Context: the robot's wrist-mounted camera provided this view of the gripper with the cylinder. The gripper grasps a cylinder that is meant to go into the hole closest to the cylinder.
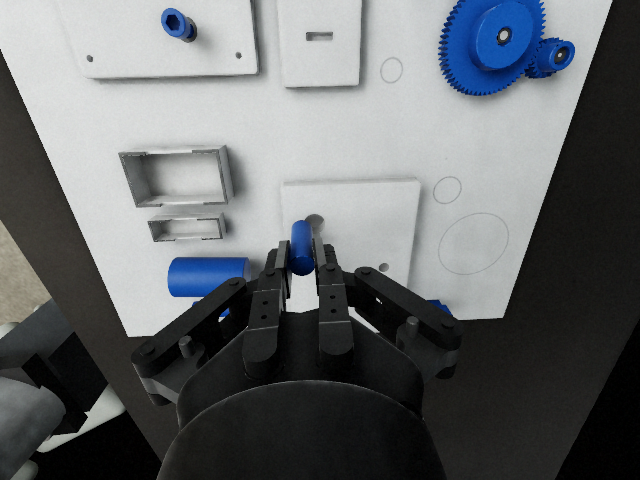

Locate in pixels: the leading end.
(301, 229)
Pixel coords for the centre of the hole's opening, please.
(314, 224)
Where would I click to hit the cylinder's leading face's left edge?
(291, 229)
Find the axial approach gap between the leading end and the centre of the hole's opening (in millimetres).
2.9 mm
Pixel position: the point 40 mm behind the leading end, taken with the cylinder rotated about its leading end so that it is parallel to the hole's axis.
(301, 254)
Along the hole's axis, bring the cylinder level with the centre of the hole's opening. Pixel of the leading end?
(301, 227)
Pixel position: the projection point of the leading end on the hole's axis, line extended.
(314, 225)
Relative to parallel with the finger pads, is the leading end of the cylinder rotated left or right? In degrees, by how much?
0 degrees
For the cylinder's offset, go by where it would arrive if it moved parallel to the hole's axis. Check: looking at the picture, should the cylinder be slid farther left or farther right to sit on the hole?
Farther right
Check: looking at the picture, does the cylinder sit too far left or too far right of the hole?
Too far left
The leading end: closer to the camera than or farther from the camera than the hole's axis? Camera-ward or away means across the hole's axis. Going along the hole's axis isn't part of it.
farther
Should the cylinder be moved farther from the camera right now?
No
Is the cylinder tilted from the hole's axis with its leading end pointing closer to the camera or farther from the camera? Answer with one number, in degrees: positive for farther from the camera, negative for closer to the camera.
-4
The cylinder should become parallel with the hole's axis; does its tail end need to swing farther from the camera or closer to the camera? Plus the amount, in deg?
closer, 4 degrees
